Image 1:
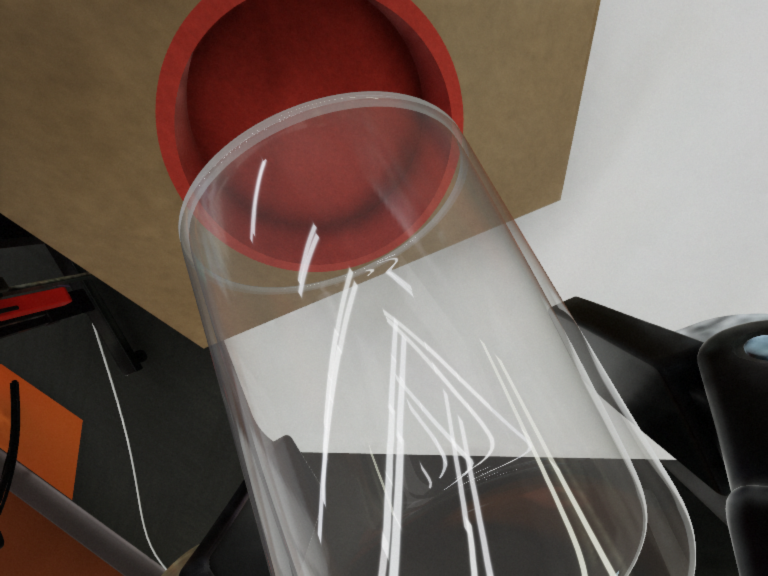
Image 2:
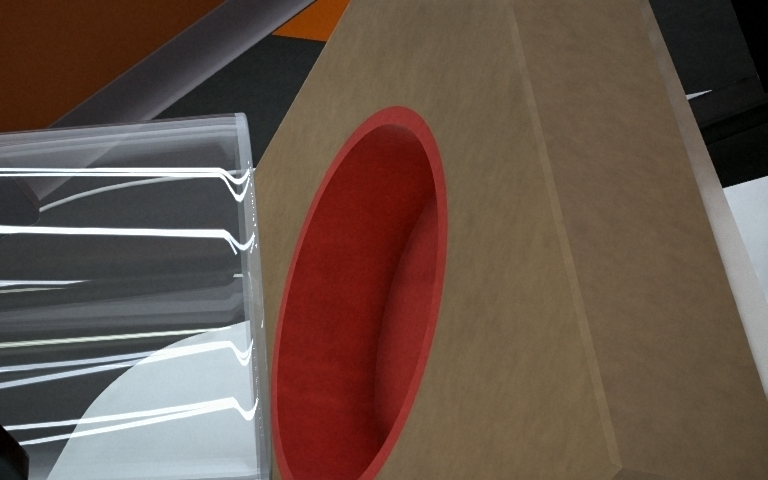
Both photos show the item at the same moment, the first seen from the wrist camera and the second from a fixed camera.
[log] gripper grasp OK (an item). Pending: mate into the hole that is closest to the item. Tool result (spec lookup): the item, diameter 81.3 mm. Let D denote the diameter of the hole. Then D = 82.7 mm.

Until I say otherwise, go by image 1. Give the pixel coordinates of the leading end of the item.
(338, 220)

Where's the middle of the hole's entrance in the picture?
(330, 165)

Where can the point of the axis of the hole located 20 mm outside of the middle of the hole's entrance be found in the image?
(342, 197)

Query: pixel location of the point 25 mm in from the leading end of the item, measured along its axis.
(370, 294)

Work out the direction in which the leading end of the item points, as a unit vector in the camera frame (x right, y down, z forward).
[-0.39, -0.87, 0.30]

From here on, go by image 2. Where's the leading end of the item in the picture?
(258, 298)

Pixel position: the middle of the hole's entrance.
(349, 307)

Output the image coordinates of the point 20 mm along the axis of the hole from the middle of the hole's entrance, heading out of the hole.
(264, 289)

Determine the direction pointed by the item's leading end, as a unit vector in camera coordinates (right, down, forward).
[0.99, -0.07, 0.11]

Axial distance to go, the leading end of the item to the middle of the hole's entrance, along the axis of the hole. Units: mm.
18.1 mm

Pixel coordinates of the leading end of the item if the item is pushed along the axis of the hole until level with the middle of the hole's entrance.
(333, 314)

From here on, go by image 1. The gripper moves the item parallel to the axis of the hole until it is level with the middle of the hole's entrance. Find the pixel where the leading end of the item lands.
(328, 190)

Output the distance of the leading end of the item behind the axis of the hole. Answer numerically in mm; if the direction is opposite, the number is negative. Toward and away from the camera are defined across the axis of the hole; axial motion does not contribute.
8.0

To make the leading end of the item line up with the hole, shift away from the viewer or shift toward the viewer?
Toward

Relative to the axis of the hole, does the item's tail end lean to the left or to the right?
Right

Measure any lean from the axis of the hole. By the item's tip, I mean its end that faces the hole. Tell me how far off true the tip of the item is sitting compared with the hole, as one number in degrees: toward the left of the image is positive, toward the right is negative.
3°

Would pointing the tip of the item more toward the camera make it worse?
Yes

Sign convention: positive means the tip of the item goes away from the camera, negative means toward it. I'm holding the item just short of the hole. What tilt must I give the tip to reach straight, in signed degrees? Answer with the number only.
23

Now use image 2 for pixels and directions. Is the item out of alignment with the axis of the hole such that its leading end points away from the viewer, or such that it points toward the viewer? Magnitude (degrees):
17 degrees toward

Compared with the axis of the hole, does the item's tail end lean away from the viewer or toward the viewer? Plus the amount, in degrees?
17 degrees away
